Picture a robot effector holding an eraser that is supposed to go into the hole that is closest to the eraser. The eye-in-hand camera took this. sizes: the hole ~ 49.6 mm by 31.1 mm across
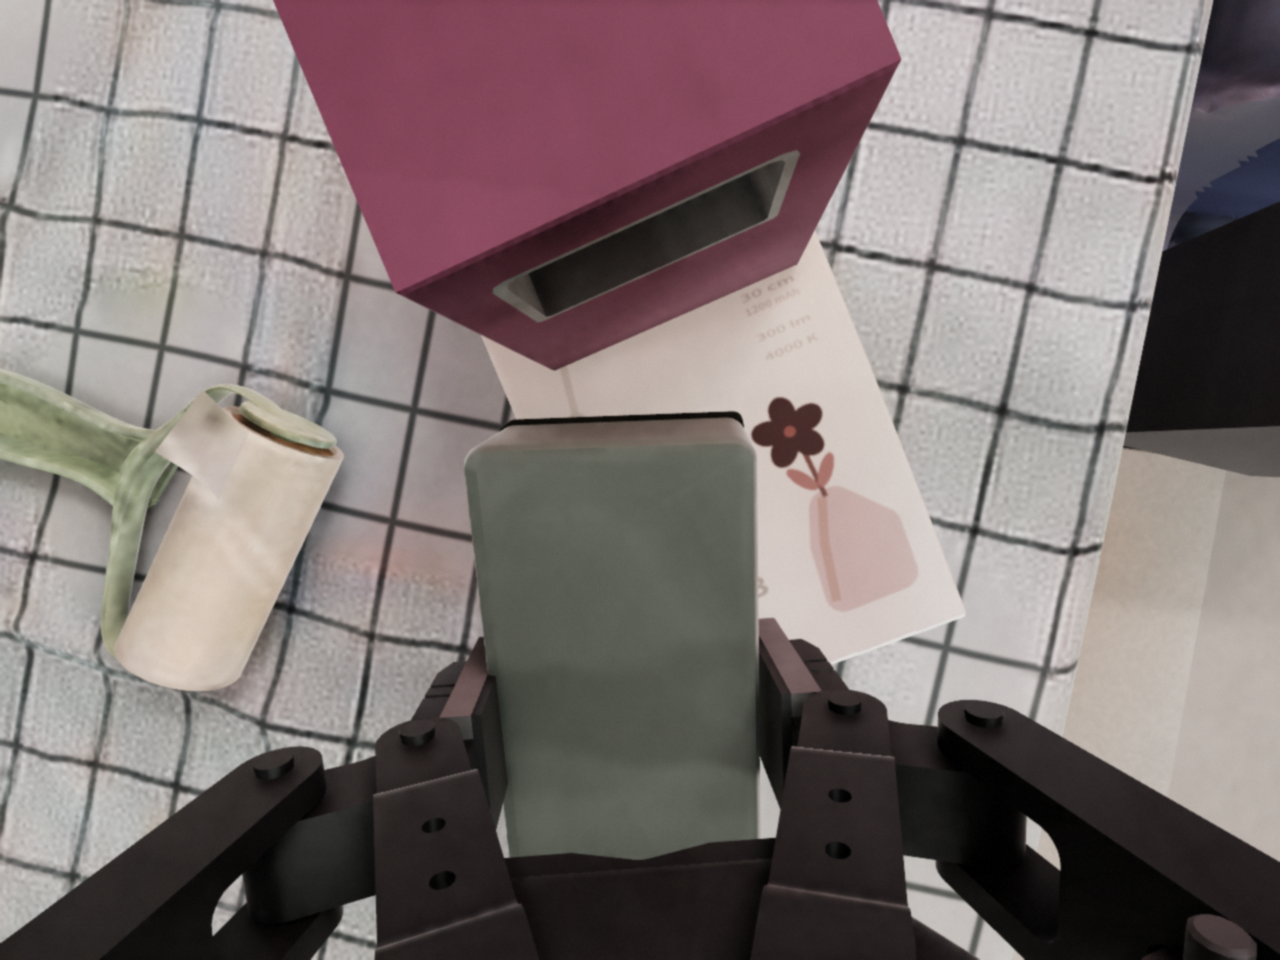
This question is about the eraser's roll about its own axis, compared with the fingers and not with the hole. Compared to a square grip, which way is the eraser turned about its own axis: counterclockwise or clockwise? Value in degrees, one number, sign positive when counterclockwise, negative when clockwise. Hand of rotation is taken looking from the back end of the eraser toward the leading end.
7
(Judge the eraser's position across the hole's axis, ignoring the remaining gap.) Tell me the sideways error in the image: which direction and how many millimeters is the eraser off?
Left, 18.1 mm
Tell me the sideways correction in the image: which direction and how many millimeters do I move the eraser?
Right, 18.1 mm
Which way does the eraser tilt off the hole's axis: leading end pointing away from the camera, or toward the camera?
Toward
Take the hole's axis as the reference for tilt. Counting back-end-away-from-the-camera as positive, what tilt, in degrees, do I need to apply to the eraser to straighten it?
-14 degrees
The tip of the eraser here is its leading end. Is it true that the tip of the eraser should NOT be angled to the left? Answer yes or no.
no
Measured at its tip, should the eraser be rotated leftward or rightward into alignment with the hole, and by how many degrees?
Leftward, 20°
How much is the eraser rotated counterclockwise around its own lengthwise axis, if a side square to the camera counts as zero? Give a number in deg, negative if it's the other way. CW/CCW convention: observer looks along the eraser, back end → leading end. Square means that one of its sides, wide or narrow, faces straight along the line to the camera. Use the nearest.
7
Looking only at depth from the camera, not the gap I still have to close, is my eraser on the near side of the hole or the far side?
It's on the near side.
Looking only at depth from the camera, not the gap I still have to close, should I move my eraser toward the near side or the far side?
Toward the far side.
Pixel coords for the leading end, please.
(614, 425)
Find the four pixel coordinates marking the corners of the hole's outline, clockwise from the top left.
(502, 285), (786, 155), (769, 218), (544, 318)
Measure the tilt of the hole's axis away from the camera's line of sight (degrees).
74 degrees
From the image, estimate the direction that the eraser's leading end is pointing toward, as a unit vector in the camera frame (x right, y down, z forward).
[-0.05, -0.97, -0.26]
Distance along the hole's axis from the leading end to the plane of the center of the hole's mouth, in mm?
27.4 mm
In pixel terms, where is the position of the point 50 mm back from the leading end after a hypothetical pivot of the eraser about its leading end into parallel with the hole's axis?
(721, 681)
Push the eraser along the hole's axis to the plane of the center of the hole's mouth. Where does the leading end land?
(555, 284)
